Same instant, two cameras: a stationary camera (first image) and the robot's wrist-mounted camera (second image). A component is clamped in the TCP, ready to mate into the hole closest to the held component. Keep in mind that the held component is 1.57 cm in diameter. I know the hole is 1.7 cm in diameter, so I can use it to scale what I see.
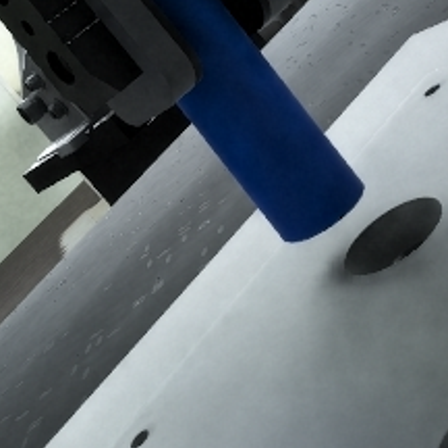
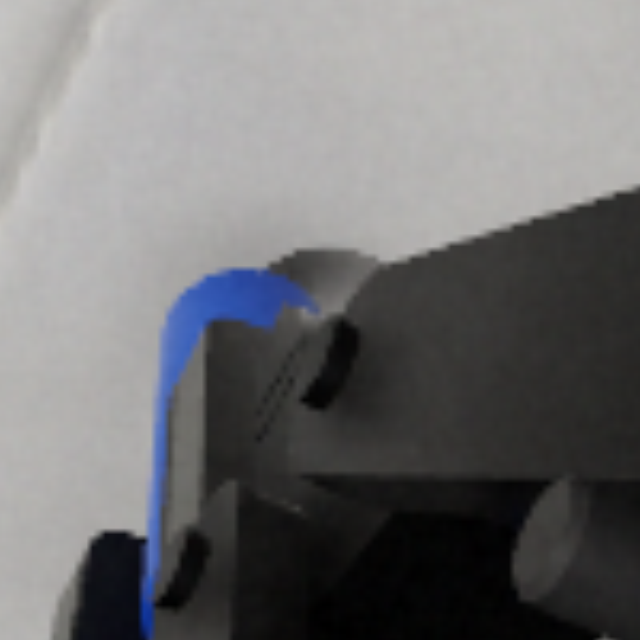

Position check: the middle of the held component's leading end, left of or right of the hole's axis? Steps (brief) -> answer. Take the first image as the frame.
Leading end at (324, 214), hole at (391, 234)
Gap along the axis ≈ 6.8 mm
Pushed straight in, it lands at (351, 245)
Its miss has a component of 36.8 px left
Scale that way ≈ 6.43 px/mm
Offset = 36.8 / 6.43 = 5.7 mm
=> Left

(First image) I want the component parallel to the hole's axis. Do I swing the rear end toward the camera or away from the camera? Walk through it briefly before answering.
If it were straight, the component would be seen about 71° from end-on
It's seen about 74° from end-on
Its rear end leans 74 - 71 = 3° away from the camera, so its leading end points toward the camera
=> Toward

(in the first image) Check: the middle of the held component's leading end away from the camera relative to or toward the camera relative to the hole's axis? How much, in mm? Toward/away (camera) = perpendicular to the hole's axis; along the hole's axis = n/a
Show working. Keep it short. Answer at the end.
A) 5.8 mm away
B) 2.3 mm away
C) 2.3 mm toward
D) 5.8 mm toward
The first image: leading end at (324, 214), hole at (391, 234)
The second image: leading end at (244, 344), hole at (327, 329)
Let g be the gap along the axis, d the offset away from the first image's camera, and s the offset to the right in the first image
s ≈ -5.7 mm
In the first image it looks 8.5 mm out along the axis: 0.92 g + 0.39 d + 0.01 s = 8.5
In the second image it looks 1.0 mm out along the axis: 0.47 g - 0.78 d - 0.41 s = 1.0
Solving: g = 6.8 mm, d = 5.8 mm
=> A

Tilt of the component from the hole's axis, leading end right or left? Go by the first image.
Left
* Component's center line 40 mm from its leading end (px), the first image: (172, 19)
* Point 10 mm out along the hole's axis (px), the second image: (329, 379)
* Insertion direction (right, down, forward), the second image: [-0.05, -0.56, 0.82]
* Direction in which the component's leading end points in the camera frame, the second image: [-0.07, -0.50, 0.86]
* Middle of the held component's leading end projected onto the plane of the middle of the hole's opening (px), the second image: (244, 311)

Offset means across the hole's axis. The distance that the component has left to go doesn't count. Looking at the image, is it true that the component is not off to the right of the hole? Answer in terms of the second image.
Yes

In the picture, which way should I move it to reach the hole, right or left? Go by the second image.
right
